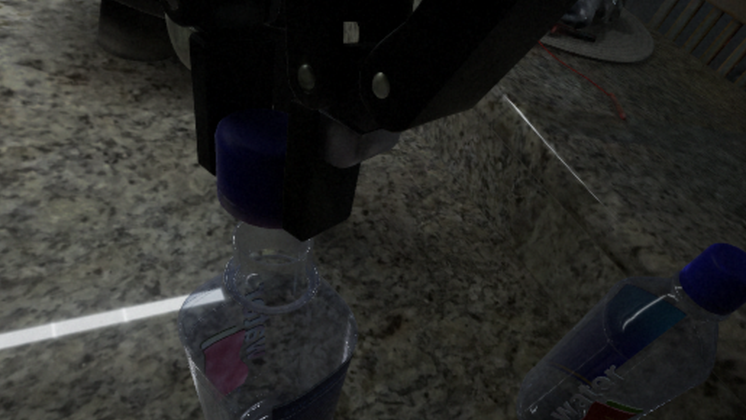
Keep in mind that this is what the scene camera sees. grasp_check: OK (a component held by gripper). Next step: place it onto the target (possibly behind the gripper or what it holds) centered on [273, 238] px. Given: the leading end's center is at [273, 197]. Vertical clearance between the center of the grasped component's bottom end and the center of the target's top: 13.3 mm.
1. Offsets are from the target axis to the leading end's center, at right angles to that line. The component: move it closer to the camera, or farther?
Closer
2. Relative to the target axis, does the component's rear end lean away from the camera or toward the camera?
away
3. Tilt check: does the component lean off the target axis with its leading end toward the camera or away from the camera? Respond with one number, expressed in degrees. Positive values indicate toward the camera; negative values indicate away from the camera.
6
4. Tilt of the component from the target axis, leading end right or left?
left
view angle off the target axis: 44 degrees
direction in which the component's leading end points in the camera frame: [-0.28, 0.67, 0.69]
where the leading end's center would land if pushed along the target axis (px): [273, 229]
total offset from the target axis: 4.3 mm
